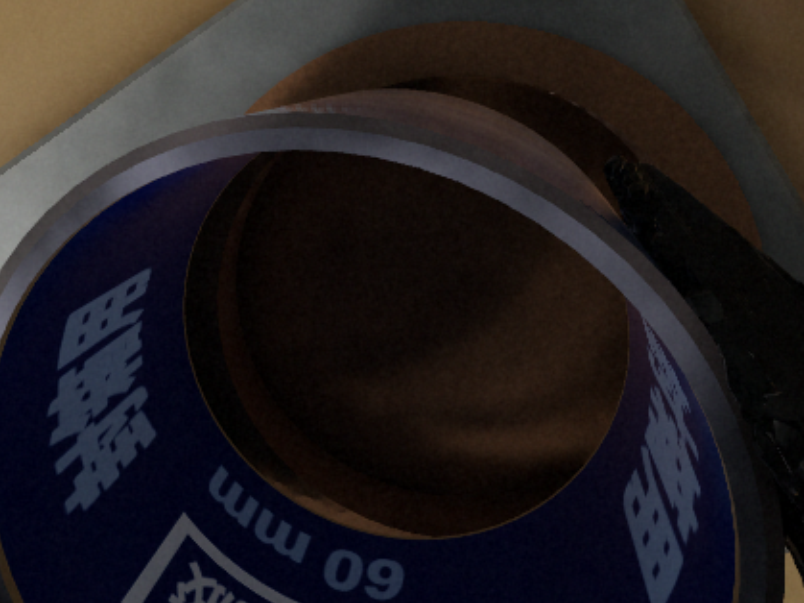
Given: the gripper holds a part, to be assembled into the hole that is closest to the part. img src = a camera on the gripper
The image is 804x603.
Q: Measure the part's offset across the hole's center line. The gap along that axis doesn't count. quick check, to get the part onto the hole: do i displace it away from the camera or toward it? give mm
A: toward the camera, 1 mm
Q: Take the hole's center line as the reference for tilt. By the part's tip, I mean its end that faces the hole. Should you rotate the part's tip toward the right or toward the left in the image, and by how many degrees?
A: Toward the left, 5°
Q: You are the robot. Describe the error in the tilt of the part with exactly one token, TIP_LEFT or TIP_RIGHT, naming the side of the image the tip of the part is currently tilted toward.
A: TIP_RIGHT
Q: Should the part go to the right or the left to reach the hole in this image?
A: The right
